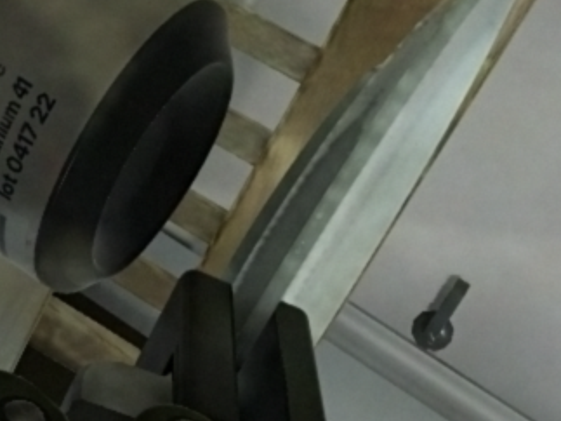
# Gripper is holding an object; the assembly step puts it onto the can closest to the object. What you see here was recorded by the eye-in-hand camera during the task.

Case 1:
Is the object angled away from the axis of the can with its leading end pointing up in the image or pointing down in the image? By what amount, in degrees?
Down, 1 degree

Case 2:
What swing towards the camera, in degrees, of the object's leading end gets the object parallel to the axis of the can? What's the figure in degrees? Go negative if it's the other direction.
0

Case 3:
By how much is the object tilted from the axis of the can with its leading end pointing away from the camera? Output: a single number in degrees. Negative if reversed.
0

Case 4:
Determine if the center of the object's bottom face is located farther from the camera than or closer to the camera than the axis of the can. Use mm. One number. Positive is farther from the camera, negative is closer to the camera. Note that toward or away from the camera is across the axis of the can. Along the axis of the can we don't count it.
+8.3

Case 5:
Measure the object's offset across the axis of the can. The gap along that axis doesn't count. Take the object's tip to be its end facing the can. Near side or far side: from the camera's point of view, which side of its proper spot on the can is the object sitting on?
Far side

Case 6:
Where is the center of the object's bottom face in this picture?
[282, 234]

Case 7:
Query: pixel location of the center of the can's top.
[160, 176]

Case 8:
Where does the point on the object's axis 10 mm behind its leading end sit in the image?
[324, 261]

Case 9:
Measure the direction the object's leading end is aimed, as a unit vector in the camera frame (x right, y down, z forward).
[-0.82, -0.53, 0.20]

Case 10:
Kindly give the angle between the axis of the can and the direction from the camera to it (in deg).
75 degrees

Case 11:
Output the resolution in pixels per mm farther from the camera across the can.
1.3

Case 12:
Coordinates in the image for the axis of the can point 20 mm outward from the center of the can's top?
[243, 229]

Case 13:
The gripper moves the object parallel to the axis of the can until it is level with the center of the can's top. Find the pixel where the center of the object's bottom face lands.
[178, 167]

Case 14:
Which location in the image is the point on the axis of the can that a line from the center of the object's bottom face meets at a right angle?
[267, 245]
